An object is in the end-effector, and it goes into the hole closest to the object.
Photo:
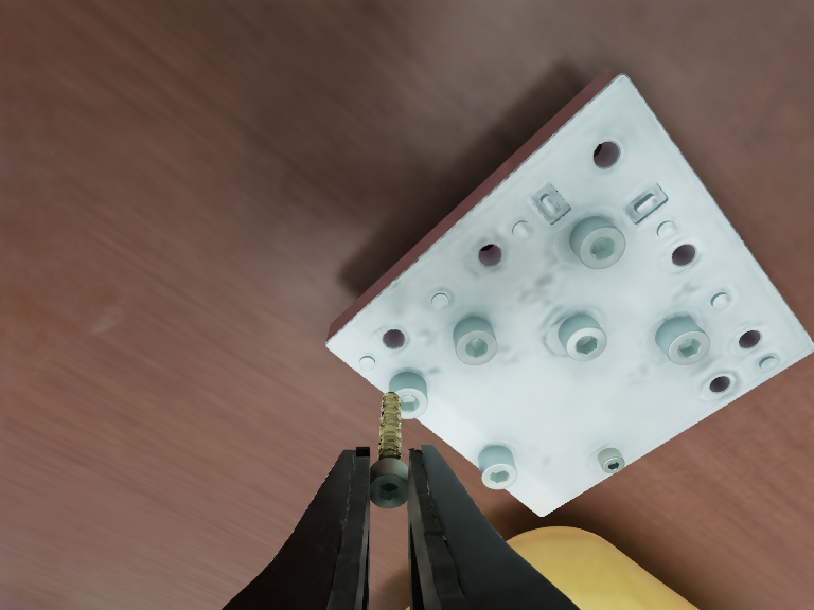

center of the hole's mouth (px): (393, 339)
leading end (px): (391, 398)
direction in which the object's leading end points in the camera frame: [-0.02, -0.32, 0.95]
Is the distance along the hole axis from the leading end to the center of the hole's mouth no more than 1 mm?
no
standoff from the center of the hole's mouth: 29.0 mm
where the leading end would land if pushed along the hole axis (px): (392, 338)
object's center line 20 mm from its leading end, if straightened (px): (389, 455)
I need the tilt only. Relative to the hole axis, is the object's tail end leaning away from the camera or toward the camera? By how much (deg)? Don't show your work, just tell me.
toward, 9 deg
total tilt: 9 deg
